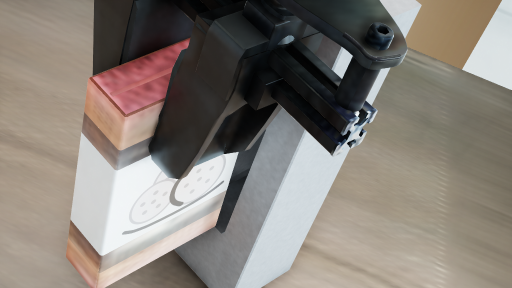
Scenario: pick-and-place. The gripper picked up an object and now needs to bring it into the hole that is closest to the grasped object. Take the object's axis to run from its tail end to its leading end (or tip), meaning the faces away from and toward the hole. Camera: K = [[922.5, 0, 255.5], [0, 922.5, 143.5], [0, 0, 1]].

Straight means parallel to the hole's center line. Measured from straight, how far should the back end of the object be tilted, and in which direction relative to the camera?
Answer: 4°, toward the camera

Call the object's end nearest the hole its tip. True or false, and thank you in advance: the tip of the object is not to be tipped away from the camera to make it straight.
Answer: False

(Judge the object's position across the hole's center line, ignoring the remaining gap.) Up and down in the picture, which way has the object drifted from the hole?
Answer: Up

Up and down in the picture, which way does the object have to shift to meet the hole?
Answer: Down
